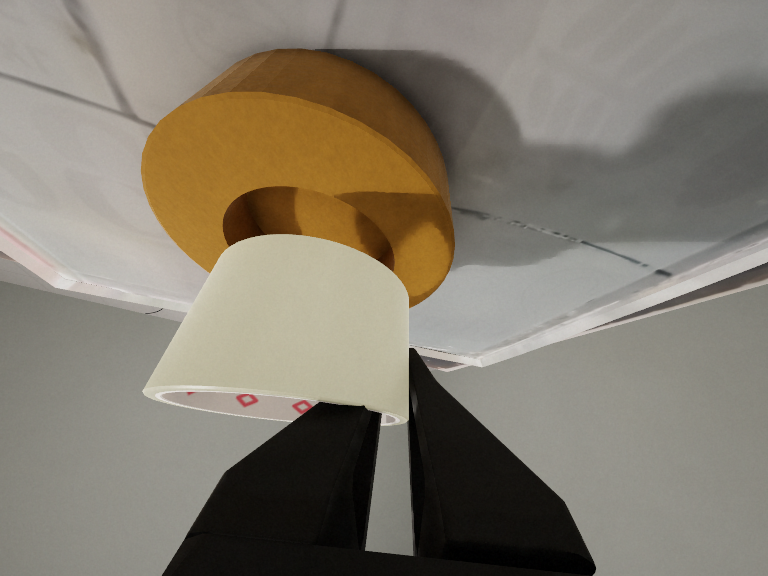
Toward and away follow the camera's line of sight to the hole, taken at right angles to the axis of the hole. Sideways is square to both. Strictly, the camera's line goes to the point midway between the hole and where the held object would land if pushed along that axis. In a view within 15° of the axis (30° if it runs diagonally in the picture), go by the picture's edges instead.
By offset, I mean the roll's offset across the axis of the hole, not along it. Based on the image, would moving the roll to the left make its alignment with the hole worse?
No
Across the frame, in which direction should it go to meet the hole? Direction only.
left
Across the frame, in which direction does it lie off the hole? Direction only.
right
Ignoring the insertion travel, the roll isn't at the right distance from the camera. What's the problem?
It's too close to the camera.
